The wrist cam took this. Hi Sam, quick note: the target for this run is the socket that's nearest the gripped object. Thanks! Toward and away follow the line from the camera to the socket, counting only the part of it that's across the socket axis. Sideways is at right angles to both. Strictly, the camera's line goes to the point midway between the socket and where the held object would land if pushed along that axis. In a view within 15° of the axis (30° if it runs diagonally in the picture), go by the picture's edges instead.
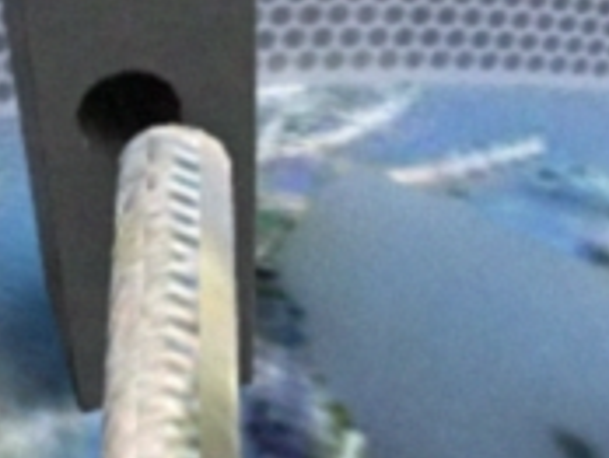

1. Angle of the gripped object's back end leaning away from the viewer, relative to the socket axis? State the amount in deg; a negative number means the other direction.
5

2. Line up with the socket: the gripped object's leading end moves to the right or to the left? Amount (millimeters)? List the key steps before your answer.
Leading end at [175, 167], socket at [129, 117]
Gap along the axis ≈ 23.5 mm
Pushed straight in, it lands at [145, 111]
Its miss has a component of 16.4 px to the right
Scale that way ≈ 5.56 px/mm
Offset = 16.4 / 5.56 = 2.9 mm
Answer: Left, 2.9 mm

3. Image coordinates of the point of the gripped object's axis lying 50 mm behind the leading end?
[170, 392]
